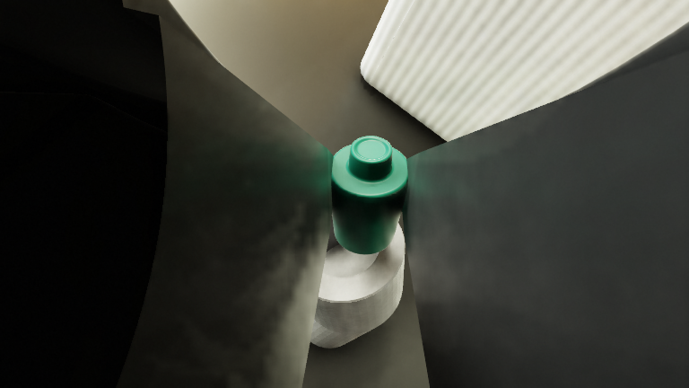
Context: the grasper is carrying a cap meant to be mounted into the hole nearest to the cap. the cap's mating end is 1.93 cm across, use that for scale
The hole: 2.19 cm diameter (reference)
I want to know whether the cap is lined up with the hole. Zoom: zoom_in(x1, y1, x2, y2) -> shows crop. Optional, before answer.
zoom_in(230, 100, 460, 330)
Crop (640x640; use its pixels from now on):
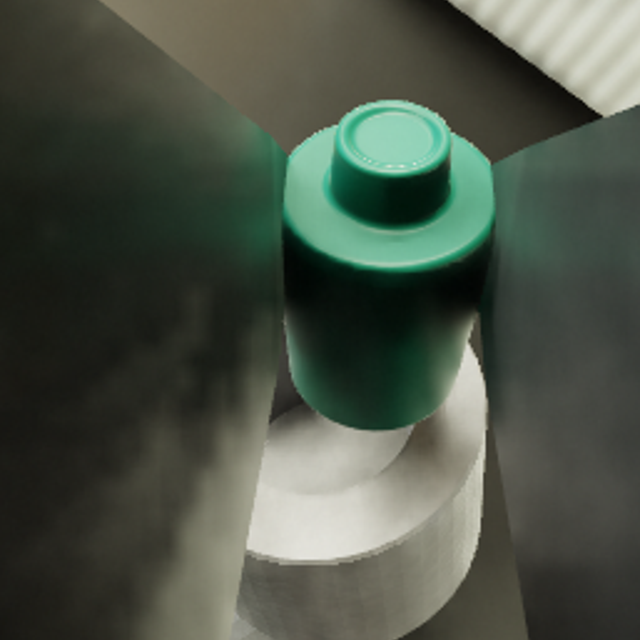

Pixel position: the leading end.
(373, 363)

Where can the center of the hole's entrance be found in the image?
(316, 400)

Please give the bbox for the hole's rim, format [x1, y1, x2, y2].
[217, 316, 417, 494]

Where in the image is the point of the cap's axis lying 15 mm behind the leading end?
(380, 260)

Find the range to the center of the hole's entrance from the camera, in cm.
11.1 cm

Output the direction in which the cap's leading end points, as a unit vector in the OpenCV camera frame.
[0.00, 0.69, 0.72]

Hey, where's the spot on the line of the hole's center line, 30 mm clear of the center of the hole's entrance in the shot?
(280, 218)

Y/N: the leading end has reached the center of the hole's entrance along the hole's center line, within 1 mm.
no

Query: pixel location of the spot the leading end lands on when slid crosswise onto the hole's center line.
(309, 362)

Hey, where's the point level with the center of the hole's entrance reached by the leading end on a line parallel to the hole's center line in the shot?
(377, 401)

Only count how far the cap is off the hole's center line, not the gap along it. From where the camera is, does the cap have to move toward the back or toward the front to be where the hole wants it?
back

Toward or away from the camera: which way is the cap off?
Toward the camera

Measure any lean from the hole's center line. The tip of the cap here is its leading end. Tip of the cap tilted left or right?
Left

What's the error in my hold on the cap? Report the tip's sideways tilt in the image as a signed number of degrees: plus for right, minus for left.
-6.4°

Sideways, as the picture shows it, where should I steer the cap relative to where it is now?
Further left

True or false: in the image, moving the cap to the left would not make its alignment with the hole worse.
True

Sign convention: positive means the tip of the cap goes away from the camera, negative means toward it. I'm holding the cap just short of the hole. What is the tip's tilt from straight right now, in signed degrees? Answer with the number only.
-4.8

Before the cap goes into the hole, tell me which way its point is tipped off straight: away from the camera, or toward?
Toward

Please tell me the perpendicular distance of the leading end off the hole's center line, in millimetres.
7
